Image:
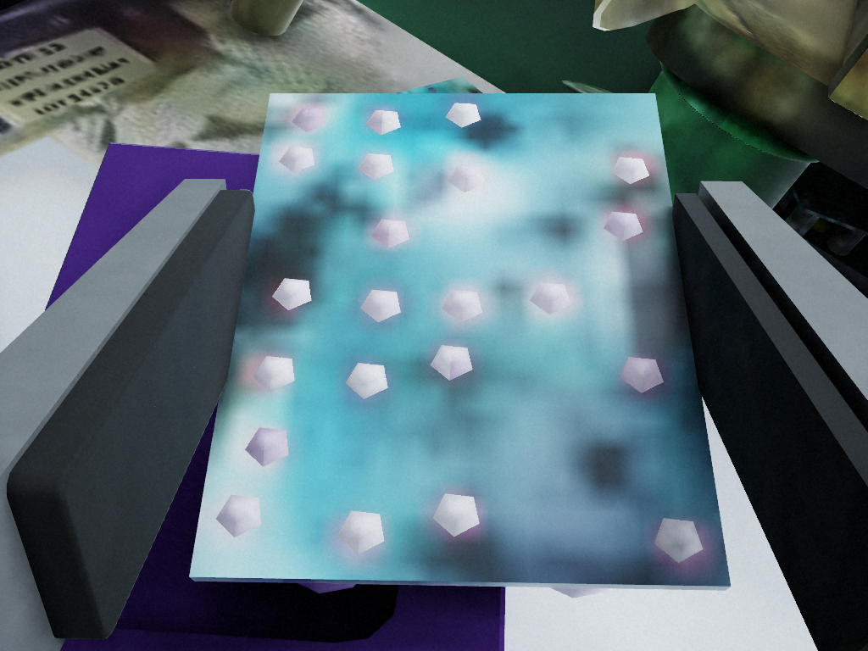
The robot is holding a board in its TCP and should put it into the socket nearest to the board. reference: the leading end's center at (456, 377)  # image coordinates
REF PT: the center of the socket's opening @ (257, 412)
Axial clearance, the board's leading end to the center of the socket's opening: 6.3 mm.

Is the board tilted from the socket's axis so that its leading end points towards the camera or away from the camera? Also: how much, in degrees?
away, 1.7 degrees
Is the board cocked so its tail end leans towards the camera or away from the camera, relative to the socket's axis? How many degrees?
towards, 1.7 degrees
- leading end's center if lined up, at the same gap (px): (249, 387)
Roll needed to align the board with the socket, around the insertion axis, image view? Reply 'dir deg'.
cw 1.9
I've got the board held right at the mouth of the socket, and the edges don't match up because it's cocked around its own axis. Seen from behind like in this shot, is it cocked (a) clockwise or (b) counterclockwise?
b
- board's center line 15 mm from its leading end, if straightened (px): (466, 303)
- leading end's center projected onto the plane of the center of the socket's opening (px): (453, 403)
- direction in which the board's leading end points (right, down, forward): [0.02, 0.50, 0.87]
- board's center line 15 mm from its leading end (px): (456, 308)
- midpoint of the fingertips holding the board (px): (459, 245)
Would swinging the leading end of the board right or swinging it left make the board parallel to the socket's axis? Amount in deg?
left, 3.8 degrees
